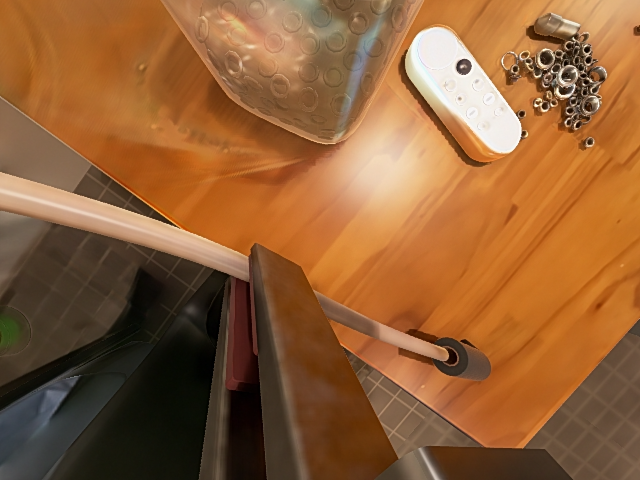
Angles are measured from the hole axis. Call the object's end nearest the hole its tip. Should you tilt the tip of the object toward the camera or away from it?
away
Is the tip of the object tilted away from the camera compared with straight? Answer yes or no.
no
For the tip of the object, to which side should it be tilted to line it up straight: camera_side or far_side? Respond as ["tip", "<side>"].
["tip", "far_side"]
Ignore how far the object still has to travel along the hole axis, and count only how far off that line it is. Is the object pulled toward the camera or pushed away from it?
pulled
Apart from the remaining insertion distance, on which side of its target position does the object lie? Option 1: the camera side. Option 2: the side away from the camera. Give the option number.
1
